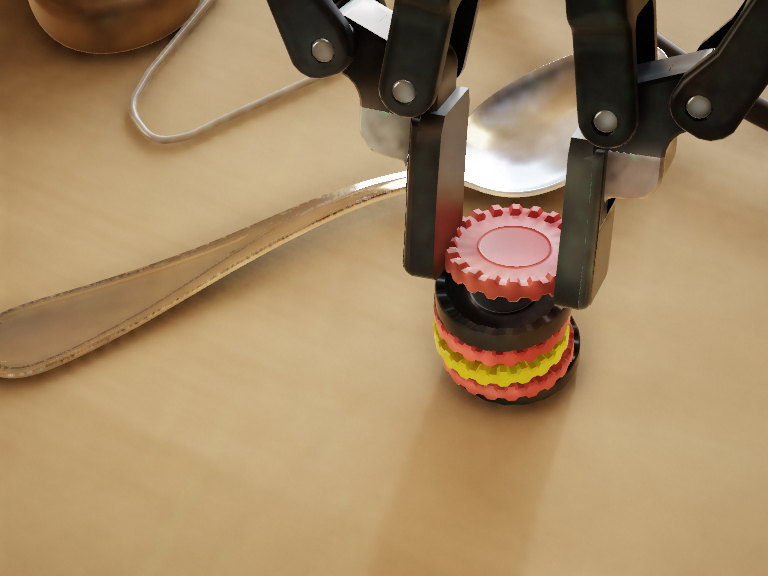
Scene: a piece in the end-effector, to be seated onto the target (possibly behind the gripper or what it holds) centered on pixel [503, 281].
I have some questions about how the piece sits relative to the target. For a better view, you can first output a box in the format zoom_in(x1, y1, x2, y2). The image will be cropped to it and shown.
zoom_in(300, 100, 630, 430)
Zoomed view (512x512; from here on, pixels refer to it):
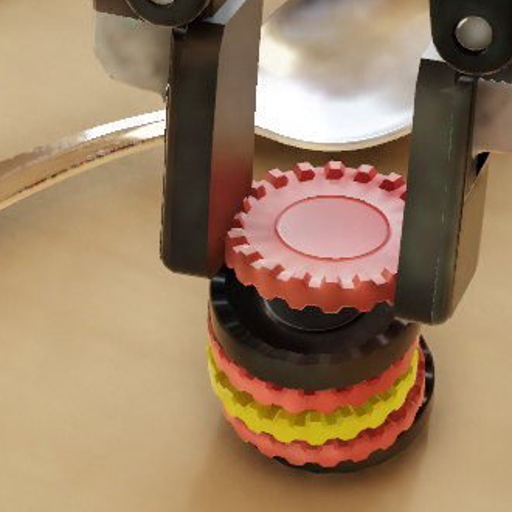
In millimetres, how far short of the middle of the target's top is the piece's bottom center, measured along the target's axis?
8.6 mm
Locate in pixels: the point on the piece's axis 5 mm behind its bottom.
(333, 221)
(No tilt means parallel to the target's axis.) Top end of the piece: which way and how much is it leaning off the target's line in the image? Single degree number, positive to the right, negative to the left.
3°
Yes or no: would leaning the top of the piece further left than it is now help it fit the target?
yes
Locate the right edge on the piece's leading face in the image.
(442, 251)
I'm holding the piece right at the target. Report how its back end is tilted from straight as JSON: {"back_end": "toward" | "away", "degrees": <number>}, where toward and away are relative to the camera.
{"back_end": "away", "degrees": 14}
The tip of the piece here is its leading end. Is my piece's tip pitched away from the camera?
No.
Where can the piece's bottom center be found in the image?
(332, 250)
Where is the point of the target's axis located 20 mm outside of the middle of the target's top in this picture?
(312, 190)
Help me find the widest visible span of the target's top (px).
217 px
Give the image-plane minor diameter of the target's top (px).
163 px
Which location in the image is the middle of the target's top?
(316, 282)
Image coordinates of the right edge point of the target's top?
(425, 278)
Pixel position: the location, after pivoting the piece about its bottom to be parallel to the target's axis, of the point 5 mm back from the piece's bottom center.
(331, 227)
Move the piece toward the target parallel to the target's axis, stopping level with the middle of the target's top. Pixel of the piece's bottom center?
(333, 288)
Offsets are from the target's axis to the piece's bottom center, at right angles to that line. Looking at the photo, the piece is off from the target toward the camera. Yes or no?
Yes
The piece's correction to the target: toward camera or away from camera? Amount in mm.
Away from camera, 1.4 mm.
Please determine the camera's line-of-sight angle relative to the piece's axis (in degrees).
55 deg
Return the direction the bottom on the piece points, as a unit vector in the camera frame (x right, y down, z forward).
[0.01, 0.81, 0.58]
